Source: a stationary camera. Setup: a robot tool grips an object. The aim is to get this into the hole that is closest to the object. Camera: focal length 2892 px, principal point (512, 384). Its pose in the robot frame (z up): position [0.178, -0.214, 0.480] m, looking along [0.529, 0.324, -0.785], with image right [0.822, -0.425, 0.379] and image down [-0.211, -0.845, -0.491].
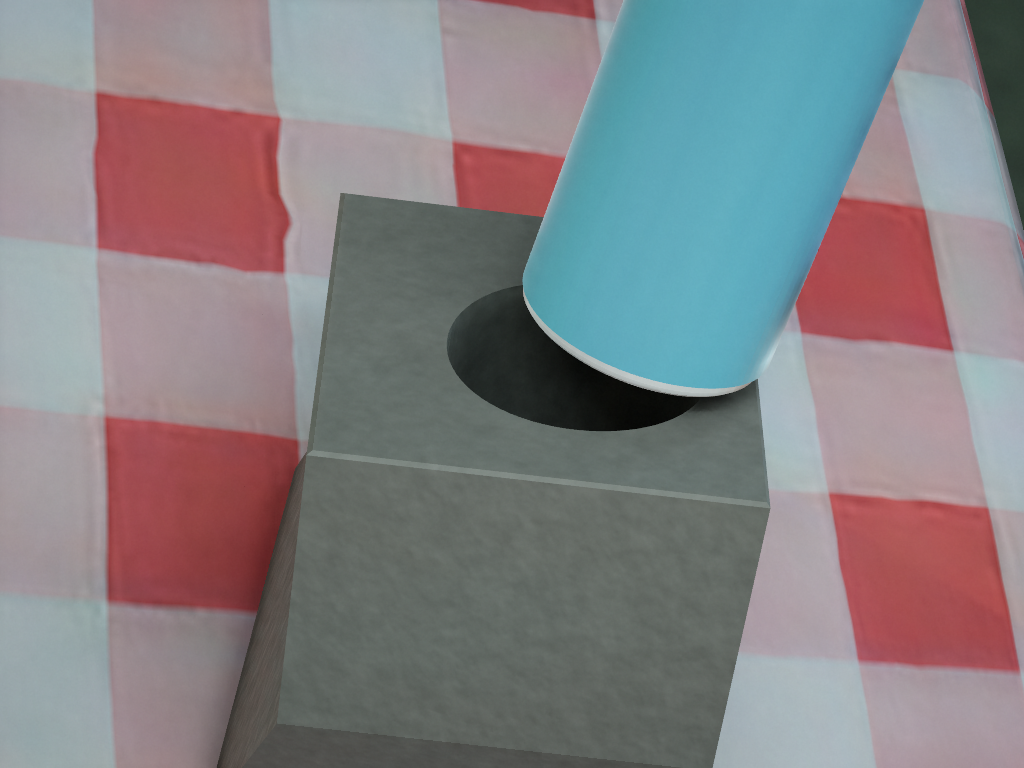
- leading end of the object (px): (639, 331)
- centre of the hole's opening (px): (576, 355)
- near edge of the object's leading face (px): (631, 392)
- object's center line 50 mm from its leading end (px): (738, 81)
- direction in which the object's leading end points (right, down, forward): [-0.30, 0.82, 0.49]
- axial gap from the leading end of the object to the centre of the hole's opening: 6 mm
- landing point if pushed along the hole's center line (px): (633, 361)
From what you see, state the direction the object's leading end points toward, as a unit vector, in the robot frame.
[-0.16, -0.40, -0.90]
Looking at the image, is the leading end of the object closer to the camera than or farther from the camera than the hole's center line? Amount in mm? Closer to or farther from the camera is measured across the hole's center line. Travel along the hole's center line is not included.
farther, 1 mm
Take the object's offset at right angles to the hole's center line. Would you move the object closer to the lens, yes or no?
Yes
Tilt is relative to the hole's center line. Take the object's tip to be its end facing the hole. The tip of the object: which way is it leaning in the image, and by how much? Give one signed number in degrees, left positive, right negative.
9.9°
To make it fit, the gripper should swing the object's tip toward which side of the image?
Right
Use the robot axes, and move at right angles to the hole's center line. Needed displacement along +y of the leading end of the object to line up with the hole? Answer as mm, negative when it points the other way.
5
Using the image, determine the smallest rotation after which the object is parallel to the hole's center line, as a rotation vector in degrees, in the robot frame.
[-3, -9, 5]
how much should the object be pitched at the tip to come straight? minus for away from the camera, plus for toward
-4.2°
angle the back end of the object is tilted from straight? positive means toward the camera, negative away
-4.2°
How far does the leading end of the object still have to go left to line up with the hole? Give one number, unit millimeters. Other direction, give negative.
10
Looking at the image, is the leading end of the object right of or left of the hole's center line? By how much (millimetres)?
right, 10 mm
